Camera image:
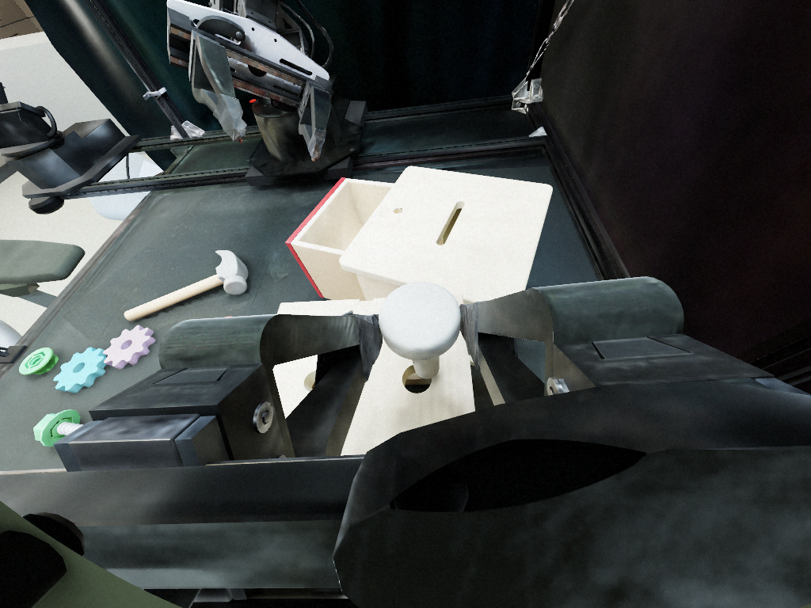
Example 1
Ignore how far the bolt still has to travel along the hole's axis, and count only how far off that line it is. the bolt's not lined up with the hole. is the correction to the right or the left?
to the left

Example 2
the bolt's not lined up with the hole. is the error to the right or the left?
to the right

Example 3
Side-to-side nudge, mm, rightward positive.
-6.6 mm

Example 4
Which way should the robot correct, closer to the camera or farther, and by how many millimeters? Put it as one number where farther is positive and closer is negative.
-4.9 mm
